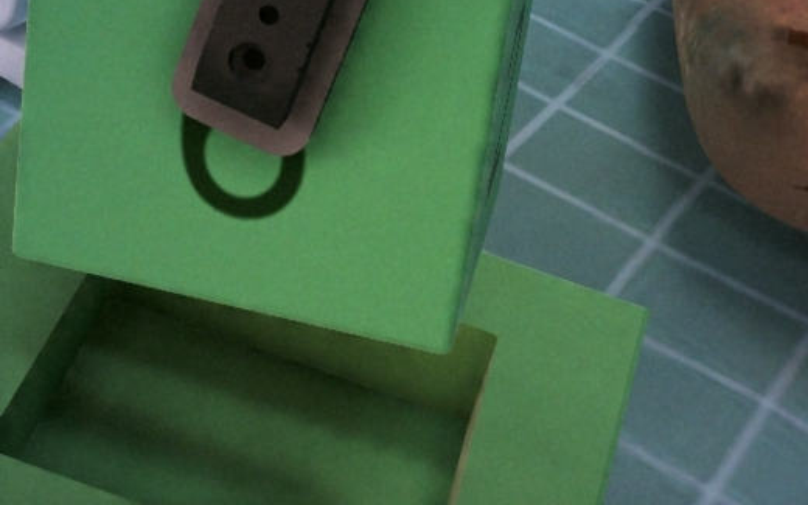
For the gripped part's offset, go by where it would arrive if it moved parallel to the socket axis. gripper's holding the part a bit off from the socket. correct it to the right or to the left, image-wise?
to the right
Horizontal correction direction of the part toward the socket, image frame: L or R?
R
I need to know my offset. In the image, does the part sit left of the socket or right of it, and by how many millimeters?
Left of it, 4.9 mm
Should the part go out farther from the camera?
No
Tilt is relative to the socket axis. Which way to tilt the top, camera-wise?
Toward the camera.
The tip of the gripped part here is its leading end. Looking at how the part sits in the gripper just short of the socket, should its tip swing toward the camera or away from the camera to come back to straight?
Its tip should swing 11° away from the camera.
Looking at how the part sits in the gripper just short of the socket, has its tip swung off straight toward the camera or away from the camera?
Its tip has swung 11° toward the camera.
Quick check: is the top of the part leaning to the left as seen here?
Yes.
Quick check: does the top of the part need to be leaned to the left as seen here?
No.
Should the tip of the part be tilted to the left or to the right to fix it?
The tip should be tilted to the left.
